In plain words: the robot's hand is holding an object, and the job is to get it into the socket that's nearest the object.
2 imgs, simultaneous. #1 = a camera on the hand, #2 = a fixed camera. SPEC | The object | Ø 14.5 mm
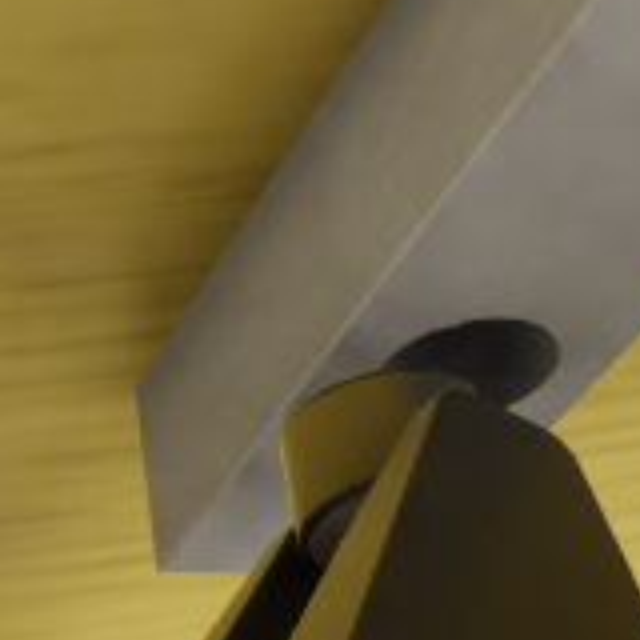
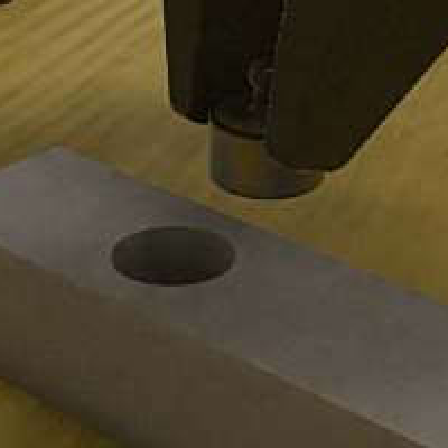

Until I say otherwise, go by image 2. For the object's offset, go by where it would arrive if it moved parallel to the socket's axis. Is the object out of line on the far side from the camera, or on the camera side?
On the far side from the camera, 6 mm.

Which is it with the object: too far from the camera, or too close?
Too far from the camera, 6 mm.

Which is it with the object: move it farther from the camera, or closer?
Move it closer to the camera, 6 mm.

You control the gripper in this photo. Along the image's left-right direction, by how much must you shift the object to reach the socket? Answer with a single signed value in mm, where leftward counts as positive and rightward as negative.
+11 mm
